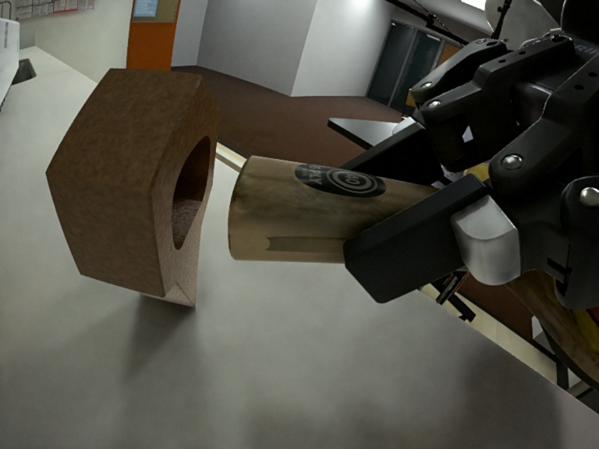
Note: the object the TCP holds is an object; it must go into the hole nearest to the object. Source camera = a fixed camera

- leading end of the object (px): (239, 202)
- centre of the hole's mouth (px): (193, 187)
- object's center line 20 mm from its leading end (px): (305, 210)
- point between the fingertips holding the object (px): (351, 232)
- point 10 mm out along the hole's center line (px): (227, 193)
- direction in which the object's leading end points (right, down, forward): [-0.99, -0.12, -0.04]
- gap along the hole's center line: 13.5 mm
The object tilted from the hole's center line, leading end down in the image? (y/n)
yes
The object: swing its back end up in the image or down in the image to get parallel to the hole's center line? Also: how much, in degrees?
4 degrees down
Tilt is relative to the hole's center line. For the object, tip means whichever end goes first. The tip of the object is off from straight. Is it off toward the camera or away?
away
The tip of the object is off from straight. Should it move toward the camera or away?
toward
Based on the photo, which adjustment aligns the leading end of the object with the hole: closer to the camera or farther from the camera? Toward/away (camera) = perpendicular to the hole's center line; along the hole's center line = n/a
closer
